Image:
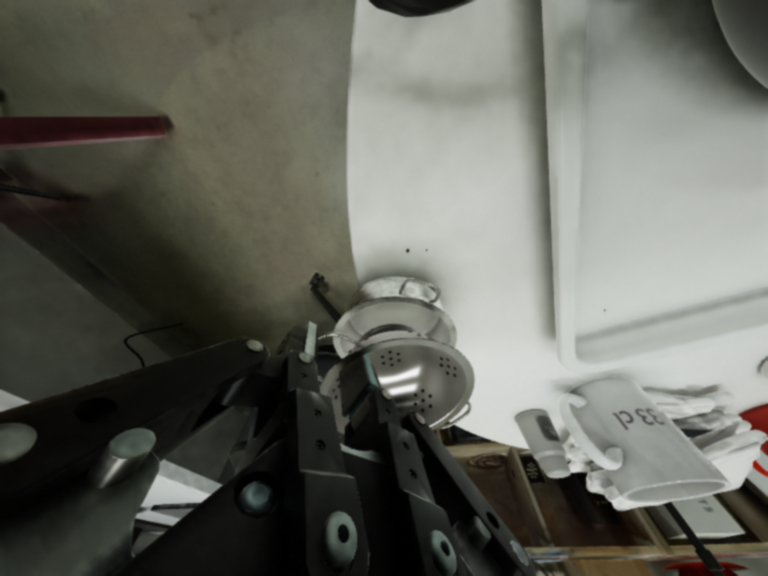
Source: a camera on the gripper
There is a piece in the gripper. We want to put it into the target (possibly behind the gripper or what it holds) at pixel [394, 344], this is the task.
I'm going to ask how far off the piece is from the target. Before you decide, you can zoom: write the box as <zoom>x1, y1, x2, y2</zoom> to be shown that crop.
<zoom>250, 250, 490, 490</zoom>
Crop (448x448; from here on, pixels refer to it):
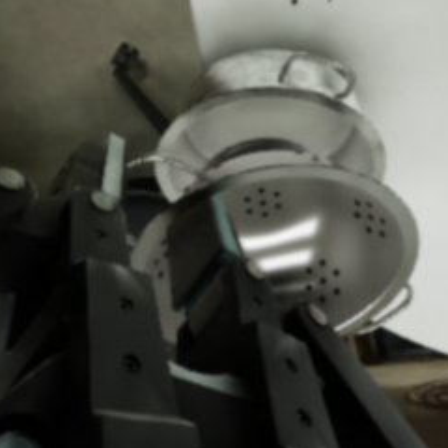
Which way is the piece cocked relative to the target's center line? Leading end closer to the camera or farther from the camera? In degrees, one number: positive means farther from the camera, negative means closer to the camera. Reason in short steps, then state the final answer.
If it were straight, the piece would be seen about 53° from end-on
It's seen about 46° from end-on
Its rear end leans 53 - 46 = 7° closer to the camera, so its leading end points farther from the camera
Answer: 7
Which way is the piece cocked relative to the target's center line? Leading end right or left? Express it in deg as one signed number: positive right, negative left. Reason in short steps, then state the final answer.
Leading end at [260, 190]
30 mm back along its center line: [272, 251]
If it were straight, that would be at [261, 258]
The difference has a component of 11.4 px right
At about 2.74 px/mm, that's 11.4 / 2.74 = 4.2 mm
Its rear end leans asin(4.2 / 30) = 8° that way, so its leading end points left
Answer: -8
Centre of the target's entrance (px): [269, 175]
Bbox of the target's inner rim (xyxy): [166, 98, 374, 233]
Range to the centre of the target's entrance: 19.0 cm
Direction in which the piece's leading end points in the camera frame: [-0.12, -0.49, 0.87]
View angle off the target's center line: 51°
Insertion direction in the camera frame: [0.01, -0.60, 0.80]
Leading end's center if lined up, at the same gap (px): [270, 190]
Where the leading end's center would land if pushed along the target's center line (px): [260, 176]
